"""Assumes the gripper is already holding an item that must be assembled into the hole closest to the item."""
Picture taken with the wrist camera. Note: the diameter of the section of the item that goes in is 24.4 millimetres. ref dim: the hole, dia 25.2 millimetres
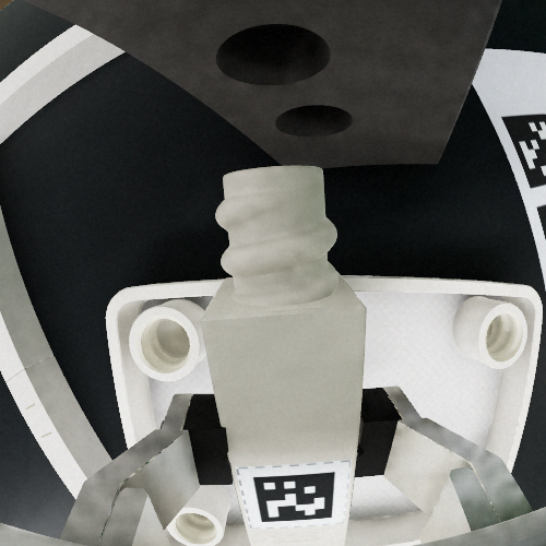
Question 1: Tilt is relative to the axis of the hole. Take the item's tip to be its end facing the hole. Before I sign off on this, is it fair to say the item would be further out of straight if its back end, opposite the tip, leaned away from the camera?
Yes
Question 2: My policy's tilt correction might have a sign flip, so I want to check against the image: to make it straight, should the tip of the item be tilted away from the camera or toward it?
The tip should be tilted away from the camera.
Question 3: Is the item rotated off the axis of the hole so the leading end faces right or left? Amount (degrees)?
Left, 1°
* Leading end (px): (272, 170)
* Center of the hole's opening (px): (273, 58)
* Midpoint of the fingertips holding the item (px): (290, 419)
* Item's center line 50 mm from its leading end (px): (288, 386)
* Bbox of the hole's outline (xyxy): [216, 24, 330, 85]
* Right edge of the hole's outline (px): (330, 57)
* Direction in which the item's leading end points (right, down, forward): [-0.07, -0.89, -0.45]
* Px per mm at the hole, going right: 4.5
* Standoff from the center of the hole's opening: 2.93 cm
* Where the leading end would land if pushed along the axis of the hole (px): (265, 57)
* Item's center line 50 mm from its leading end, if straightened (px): (285, 409)
